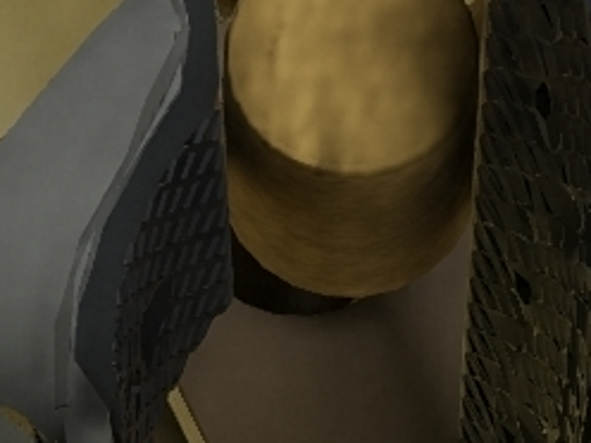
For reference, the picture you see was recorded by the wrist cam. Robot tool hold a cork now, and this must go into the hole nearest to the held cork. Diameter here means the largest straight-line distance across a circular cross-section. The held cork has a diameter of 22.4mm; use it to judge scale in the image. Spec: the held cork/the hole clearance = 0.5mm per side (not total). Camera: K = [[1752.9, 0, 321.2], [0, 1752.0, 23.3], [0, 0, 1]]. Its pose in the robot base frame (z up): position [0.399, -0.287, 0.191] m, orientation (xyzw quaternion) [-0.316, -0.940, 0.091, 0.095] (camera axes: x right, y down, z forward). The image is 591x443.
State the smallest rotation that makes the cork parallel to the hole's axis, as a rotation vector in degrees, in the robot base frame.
[-10, -2, 0]
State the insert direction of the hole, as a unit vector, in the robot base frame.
[0.00, 0.00, -1.00]
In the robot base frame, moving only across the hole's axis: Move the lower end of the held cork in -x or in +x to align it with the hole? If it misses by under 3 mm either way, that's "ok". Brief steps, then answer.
Move right ≈ -2.7 mm, along [-0.79, 0.62, 0.00]
Move down in the image ≈ -0.3 mm, along [0.62, 0.79, 0.00]
x: -2.7 × -0.79 + -0.3 × 0.62 = 1.9 mm
Final answer: ok
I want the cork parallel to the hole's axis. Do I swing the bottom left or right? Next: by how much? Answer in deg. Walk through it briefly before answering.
Bottom at (349, 168)
30 mm back along its center line: (351, 52)
If it were straight, that would be at (408, 103)
The difference has a component of 55.3 px left
At about 14.22 px/mm, that's 55.3 / 14.22 = 3.9 mm
Its top leans asin(3.9 / 30) = 7° that way, so its bottom points right
Final answer: Left, 7°
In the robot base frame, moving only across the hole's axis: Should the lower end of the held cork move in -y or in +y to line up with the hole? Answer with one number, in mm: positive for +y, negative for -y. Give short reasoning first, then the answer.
Move right ≈ -2.7 mm, along [-0.79, 0.62, 0.00]
Move down in the image ≈ -0.3 mm, along [0.62, 0.79, 0.00]
y: -2.7 × 0.62 + -0.3 × 0.79 = -1.9 mm
Final answer: -1.9
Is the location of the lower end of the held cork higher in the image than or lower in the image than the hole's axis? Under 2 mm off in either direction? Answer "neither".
neither
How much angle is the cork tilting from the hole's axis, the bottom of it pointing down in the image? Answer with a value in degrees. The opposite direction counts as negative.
7
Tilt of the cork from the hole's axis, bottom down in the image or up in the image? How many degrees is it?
Down, 7°
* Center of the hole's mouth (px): (298, 189)
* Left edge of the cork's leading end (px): (217, 171)
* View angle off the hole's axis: 10°
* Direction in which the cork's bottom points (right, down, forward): [0.01, 0.35, 0.94]
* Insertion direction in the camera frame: [-0.12, 0.23, 0.97]
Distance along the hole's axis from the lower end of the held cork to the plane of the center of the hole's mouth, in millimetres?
Can't tell exactly when looking along the axis: probably 8 to 26 mm. A side view would help.
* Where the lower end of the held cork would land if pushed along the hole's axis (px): (327, 192)
